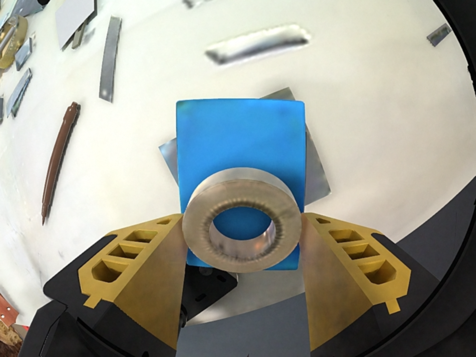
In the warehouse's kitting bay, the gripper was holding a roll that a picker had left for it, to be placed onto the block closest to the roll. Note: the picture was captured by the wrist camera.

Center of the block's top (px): (243, 195)
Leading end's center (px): (242, 218)
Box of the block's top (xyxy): [175, 99, 308, 271]
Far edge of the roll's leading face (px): (244, 255)
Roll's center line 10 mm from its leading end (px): (242, 230)
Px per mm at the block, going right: 1.9
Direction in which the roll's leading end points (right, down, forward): [0.01, -0.43, 0.91]
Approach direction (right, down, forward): [0.00, -0.19, 0.98]
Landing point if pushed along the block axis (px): (241, 212)
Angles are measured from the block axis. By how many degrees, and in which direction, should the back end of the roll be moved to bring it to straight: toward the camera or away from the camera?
14°, toward the camera
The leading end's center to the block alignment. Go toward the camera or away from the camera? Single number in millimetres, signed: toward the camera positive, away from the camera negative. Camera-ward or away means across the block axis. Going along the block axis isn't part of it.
9.1
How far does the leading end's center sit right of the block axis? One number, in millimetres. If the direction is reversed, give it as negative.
-1.2
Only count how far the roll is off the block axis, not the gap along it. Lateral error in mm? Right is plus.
-1.2 mm
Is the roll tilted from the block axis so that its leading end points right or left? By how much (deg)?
1° right
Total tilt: 14°
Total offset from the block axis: 9.2 mm
